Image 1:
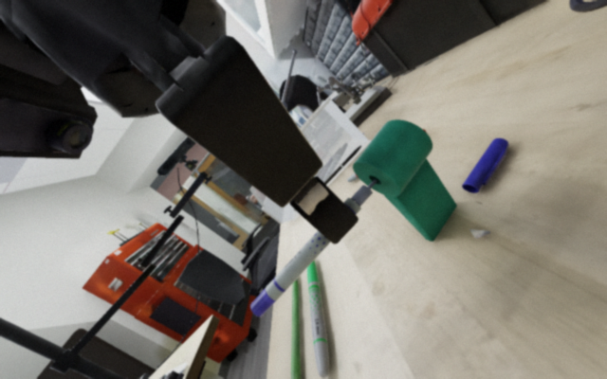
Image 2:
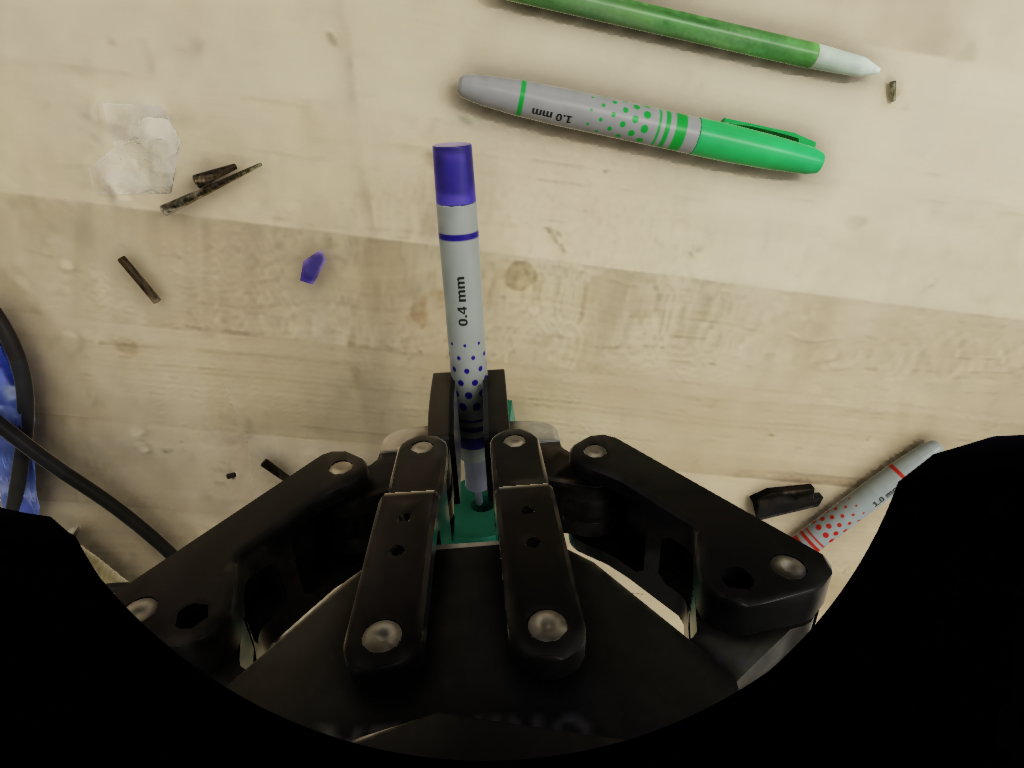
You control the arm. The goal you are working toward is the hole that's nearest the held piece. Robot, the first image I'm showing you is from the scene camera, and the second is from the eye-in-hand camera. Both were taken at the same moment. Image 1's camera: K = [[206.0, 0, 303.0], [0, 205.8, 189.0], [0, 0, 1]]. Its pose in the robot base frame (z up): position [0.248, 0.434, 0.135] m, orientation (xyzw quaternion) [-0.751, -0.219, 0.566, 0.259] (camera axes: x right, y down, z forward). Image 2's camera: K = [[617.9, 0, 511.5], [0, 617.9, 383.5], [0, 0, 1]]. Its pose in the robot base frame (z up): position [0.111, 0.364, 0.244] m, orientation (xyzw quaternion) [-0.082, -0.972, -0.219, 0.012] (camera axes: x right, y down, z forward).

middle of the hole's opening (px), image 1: [375, 180]
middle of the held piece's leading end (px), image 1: [376, 179]
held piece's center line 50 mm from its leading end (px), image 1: [324, 236]
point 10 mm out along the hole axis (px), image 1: [366, 191]
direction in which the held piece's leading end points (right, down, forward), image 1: [0.68, -0.73, 0.04]
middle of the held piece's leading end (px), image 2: [479, 504]
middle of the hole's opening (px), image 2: [483, 503]
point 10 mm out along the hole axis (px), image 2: [478, 478]
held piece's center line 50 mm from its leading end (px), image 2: [469, 370]
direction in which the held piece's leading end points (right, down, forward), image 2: [0.03, 0.88, 0.47]
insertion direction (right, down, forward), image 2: [0.15, 0.89, 0.43]
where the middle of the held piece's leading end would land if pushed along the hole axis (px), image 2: [479, 504]
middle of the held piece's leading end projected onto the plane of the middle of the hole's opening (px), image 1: [376, 179]
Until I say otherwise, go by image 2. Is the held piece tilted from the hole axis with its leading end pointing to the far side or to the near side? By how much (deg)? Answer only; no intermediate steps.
far side, 3 degrees
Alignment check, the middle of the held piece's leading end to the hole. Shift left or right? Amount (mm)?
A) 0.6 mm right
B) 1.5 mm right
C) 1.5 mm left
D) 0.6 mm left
B
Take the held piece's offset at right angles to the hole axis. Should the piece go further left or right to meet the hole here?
right
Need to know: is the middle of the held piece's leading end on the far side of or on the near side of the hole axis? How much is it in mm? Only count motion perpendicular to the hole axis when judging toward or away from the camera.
0.0 mm
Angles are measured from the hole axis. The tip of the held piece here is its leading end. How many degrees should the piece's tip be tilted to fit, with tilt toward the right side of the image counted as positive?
6°
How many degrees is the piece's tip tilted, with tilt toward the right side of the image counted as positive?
-6°
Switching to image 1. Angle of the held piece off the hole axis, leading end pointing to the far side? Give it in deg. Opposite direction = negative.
-5
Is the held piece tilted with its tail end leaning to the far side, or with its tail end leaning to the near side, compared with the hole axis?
far side
